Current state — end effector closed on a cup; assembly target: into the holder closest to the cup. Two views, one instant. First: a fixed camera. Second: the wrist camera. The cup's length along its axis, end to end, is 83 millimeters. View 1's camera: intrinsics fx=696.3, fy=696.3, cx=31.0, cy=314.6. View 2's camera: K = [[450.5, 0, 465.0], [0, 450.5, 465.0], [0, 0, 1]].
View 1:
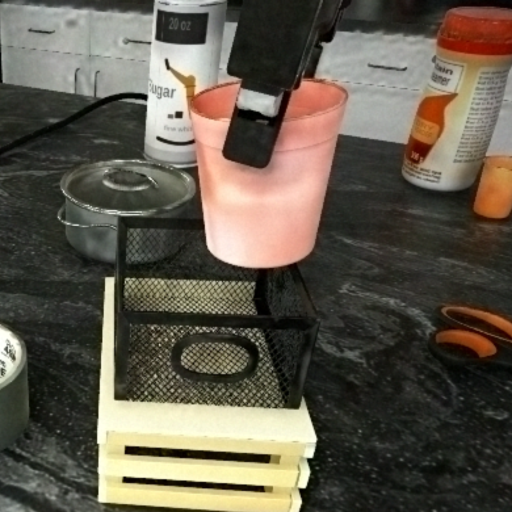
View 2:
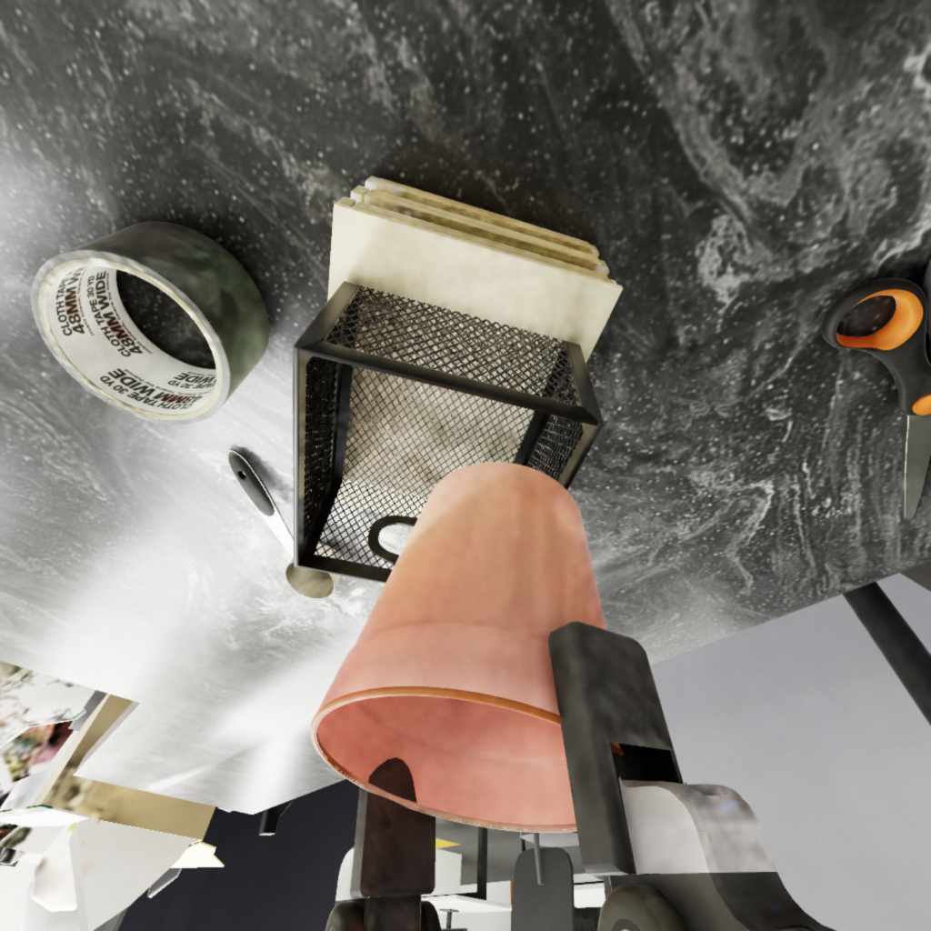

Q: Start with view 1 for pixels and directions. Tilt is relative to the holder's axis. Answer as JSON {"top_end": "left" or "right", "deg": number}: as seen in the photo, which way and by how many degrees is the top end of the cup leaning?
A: {"top_end": "left", "deg": 7}

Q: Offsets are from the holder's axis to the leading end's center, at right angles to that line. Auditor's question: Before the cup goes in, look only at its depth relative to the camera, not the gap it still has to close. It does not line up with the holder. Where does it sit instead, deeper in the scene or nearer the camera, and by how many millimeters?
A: Deeper in the scene, 14 mm

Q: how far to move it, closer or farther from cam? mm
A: closer, 14 mm

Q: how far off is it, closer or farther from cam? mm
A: farther, 14 mm

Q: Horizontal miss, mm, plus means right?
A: 27 mm

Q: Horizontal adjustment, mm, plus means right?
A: -27 mm

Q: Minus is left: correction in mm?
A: -27 mm
